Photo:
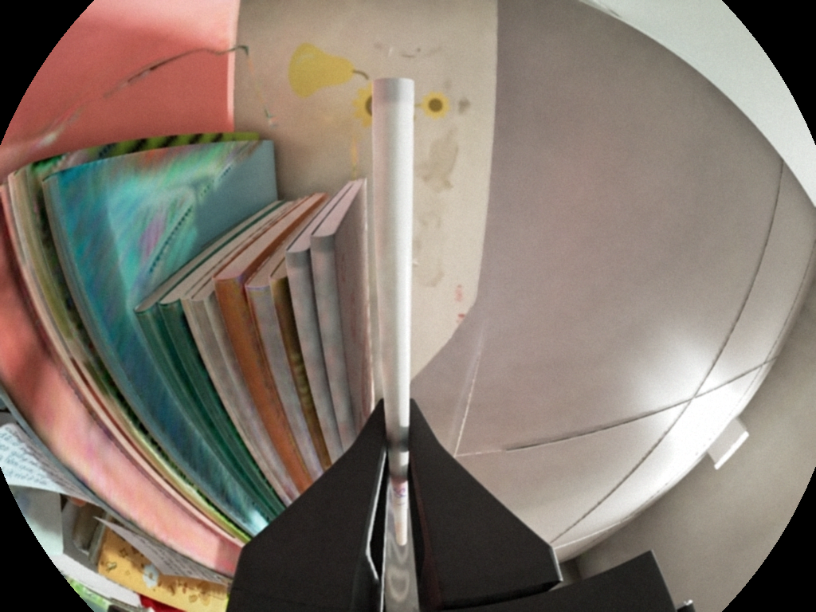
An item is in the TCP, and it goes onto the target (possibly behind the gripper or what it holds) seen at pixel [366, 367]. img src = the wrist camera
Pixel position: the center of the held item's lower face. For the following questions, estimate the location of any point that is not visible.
(392, 336)
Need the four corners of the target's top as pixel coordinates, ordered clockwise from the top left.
(367, 176), (374, 394), (376, 542), (336, 234)
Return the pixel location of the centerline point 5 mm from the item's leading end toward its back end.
(401, 336)
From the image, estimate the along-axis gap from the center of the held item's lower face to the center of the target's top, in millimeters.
15.5 mm
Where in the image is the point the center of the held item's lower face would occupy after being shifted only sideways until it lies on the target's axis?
(391, 366)
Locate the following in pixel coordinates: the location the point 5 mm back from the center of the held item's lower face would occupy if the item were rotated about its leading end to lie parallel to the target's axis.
(401, 336)
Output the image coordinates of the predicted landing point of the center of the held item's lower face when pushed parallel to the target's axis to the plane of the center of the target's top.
(362, 337)
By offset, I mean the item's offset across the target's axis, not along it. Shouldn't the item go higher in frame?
No
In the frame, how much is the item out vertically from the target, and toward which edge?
17.3 mm, toward the top edge
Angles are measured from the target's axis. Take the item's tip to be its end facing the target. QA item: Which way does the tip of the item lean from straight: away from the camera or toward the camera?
The tip leans 3° away from the camera.
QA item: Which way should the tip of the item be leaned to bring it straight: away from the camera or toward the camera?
The tip should be leaned 3° toward the camera.
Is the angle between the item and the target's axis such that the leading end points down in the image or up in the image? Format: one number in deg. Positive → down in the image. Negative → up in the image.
-1
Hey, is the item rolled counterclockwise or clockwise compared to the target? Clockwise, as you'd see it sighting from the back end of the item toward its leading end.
counterclockwise
